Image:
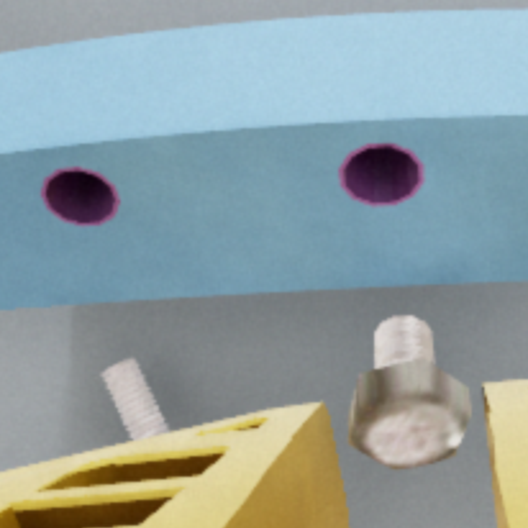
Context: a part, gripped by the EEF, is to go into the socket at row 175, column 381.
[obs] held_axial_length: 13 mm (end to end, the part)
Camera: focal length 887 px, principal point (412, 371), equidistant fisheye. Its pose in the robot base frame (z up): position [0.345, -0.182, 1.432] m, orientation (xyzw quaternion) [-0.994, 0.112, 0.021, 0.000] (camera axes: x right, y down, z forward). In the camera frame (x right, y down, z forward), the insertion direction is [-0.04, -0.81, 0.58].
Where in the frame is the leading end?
(403, 338)

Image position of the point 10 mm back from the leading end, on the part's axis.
(407, 410)

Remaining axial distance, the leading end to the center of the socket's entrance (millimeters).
4.6 mm

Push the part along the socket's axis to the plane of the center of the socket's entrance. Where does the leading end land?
(401, 303)

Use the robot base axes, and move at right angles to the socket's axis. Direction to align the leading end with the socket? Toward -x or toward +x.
+x

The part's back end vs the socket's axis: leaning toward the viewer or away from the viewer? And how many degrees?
10° toward

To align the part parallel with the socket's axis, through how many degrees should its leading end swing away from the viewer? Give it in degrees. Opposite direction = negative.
-10

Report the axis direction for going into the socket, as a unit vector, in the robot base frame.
[0.12, 0.81, -0.58]

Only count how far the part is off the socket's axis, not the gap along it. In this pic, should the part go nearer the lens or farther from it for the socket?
Nearer

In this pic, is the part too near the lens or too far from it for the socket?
Too far

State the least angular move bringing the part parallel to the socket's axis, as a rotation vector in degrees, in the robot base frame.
[10, -2, -1]

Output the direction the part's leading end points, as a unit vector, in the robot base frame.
[0.08, 0.69, -0.72]
